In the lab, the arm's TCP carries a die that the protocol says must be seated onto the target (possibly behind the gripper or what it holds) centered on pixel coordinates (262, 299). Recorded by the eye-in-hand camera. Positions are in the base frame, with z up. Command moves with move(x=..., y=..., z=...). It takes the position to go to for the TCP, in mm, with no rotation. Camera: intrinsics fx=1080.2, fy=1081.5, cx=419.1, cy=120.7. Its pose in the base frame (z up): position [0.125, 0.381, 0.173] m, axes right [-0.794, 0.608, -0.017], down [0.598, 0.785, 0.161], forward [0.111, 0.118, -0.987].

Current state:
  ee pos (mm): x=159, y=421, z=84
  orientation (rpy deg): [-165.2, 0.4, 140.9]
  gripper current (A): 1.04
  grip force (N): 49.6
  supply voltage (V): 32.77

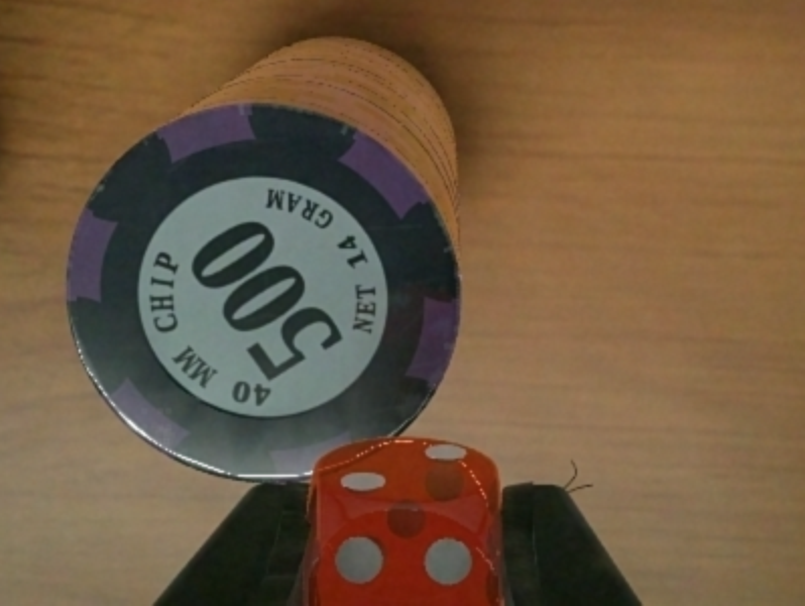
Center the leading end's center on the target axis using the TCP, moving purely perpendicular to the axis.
move(x=160, y=399, z=84)
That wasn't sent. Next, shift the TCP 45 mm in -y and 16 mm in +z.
move(x=159, y=376, z=100)
